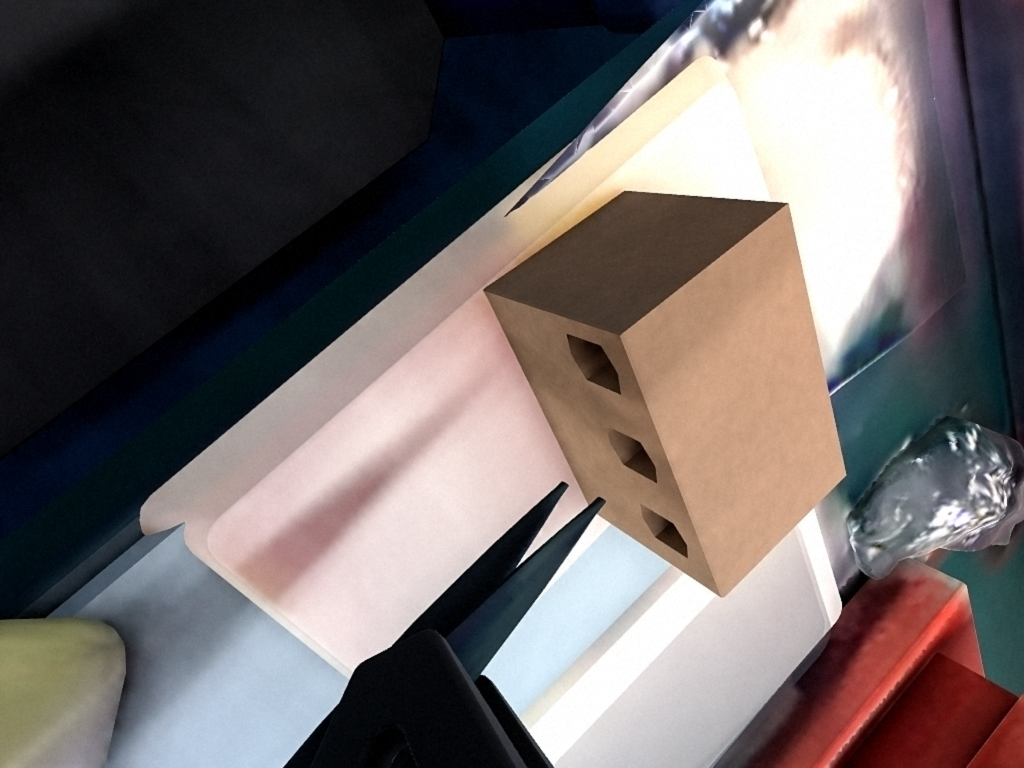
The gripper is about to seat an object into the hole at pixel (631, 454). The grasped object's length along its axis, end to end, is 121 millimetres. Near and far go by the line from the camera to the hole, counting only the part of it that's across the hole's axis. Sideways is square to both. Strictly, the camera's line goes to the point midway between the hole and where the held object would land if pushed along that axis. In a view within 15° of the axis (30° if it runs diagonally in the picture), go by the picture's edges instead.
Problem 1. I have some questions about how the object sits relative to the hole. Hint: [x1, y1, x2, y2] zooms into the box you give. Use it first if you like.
[370, 310, 760, 700]
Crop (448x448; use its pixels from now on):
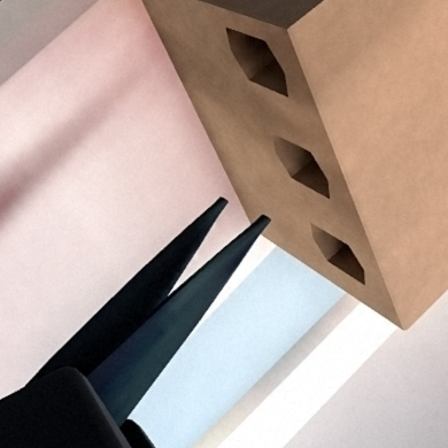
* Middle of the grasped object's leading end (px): (245, 206)
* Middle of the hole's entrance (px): (300, 165)
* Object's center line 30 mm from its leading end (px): (112, 360)
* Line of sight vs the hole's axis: 69°
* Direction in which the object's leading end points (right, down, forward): [0.66, -0.68, 0.32]
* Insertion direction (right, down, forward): [0.76, -0.58, 0.30]
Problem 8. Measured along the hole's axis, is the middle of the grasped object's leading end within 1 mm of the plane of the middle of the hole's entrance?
No
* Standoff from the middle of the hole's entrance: 14.8 mm
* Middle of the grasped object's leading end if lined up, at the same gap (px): (236, 220)
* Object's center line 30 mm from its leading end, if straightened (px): (92, 338)
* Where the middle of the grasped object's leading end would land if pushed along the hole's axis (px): (313, 148)
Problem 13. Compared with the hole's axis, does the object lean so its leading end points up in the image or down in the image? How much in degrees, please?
Up, 8°
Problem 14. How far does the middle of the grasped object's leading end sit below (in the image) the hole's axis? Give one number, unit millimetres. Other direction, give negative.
-0.7
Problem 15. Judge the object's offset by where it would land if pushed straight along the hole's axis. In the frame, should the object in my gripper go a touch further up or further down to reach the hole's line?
down
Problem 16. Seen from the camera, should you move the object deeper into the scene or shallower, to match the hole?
Deeper
